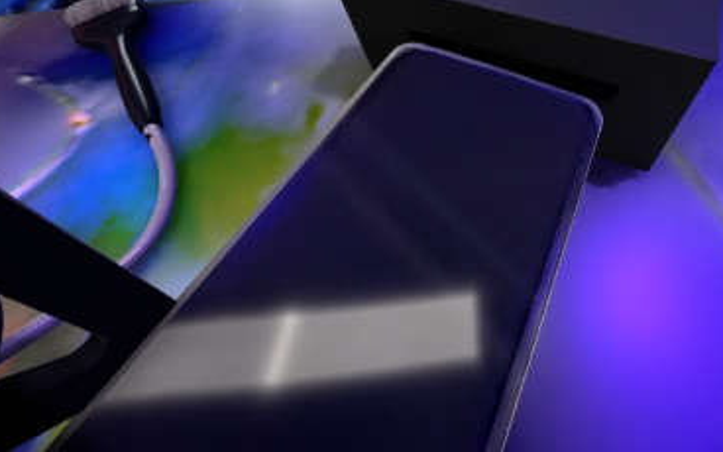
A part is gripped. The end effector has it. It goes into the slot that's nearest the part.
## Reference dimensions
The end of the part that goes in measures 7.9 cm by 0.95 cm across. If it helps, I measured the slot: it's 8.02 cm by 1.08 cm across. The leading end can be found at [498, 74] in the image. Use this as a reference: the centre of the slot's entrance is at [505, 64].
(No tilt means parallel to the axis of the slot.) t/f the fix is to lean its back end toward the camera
false
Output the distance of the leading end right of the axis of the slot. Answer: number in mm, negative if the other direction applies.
-0.9
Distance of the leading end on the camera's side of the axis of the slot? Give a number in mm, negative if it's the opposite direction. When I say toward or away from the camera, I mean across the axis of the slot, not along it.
-1.5
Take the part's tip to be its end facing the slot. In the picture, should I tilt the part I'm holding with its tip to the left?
Yes
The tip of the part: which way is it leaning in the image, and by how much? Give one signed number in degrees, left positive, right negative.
-4°
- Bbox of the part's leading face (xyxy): [414, 38, 596, 114]
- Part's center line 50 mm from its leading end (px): [426, 197]
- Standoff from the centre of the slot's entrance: 4.4 mm
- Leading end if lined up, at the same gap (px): [501, 73]
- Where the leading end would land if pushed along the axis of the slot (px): [502, 65]
